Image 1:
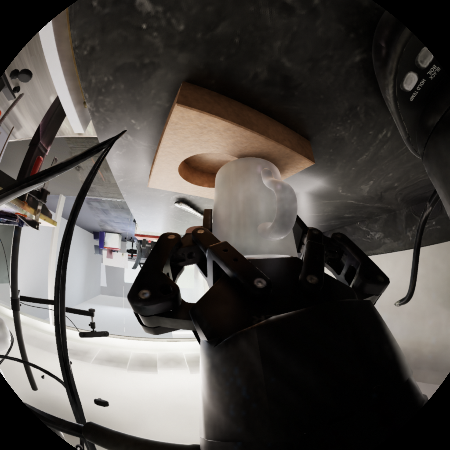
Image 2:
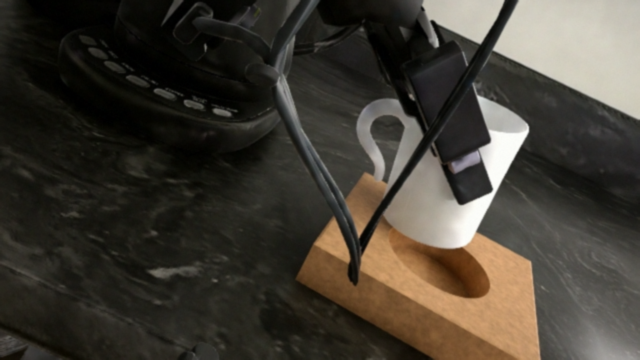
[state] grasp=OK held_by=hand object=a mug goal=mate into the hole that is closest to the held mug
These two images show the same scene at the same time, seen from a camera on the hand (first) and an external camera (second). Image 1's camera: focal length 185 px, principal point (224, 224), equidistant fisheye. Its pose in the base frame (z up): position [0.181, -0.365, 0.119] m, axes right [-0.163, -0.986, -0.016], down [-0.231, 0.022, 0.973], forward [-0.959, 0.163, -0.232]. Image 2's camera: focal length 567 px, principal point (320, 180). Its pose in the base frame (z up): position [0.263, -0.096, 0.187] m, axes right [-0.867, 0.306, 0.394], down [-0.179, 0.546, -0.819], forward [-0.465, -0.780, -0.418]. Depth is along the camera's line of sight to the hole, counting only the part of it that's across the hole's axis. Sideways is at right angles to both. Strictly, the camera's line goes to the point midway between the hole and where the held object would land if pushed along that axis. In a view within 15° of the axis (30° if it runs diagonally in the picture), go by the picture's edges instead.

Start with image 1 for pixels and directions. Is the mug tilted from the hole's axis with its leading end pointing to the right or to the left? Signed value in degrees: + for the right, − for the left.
-2

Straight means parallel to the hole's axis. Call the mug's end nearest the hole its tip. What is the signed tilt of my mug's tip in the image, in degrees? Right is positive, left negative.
-2°

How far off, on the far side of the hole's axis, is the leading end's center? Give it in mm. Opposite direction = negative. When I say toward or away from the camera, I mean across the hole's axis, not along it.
+1

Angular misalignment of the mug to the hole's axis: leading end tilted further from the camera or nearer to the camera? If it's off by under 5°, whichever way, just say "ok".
further

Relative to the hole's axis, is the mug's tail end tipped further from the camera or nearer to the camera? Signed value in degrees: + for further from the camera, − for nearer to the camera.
-8

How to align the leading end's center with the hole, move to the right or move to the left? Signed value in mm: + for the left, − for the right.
+34
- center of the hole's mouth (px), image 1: (213, 173)
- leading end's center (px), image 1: (247, 177)
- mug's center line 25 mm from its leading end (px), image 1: (249, 199)
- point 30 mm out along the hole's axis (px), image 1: (212, 201)
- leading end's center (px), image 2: (425, 221)
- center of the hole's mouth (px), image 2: (439, 258)
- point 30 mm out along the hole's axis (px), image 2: (462, 220)
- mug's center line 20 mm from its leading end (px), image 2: (435, 196)
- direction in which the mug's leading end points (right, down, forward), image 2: [-0.25, 0.86, 0.44]
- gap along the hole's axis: 5 mm
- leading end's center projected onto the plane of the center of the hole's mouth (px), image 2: (422, 227)
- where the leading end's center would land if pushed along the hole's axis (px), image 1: (247, 173)

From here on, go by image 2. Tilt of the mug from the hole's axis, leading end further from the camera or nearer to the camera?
further

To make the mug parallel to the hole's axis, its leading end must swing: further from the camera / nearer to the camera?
nearer

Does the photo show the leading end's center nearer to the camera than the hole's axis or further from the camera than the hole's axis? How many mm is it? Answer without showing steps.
28 mm further

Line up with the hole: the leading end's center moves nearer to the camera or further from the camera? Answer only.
nearer

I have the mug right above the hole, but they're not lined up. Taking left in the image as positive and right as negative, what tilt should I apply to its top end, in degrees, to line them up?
-8°

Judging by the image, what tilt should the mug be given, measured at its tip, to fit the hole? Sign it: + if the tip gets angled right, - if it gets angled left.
-8°
